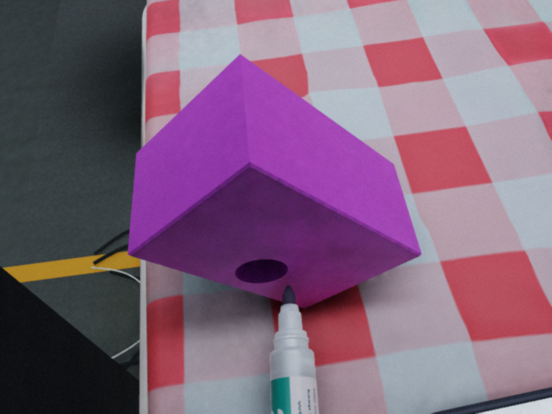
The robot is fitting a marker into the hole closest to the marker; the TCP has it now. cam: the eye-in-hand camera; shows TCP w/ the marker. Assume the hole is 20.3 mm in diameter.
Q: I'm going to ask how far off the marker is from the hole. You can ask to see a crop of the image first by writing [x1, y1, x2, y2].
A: [190, 204, 400, 414]
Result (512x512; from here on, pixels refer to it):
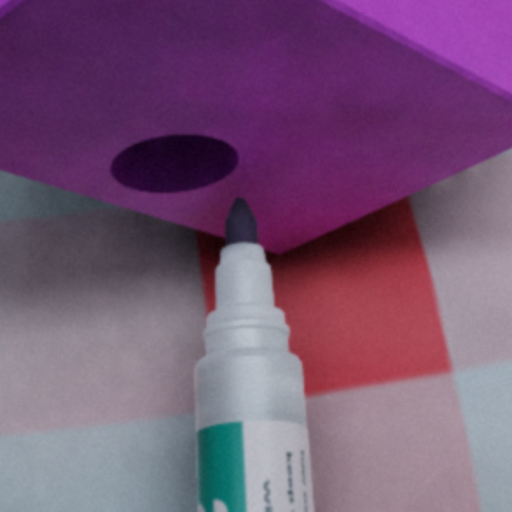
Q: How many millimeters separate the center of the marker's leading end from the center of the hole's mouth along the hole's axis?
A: 3 mm
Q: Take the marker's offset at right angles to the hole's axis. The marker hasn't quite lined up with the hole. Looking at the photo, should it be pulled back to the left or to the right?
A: It should be pulled back to the left.
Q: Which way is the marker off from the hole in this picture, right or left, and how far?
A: Right, 10 mm
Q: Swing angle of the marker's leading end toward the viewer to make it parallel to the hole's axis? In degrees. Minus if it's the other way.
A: -2
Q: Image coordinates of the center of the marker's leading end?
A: [239, 198]
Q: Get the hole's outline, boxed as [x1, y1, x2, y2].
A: [110, 134, 238, 192]
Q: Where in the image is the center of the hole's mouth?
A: [174, 165]
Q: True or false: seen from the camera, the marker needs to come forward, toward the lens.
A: True
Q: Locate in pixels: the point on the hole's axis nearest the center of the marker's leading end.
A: [176, 182]
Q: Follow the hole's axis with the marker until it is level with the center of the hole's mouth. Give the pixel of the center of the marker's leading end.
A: [237, 180]
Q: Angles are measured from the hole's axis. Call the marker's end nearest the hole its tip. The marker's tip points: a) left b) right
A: b
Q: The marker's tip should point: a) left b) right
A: a
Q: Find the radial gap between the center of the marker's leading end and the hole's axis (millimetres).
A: 13 mm
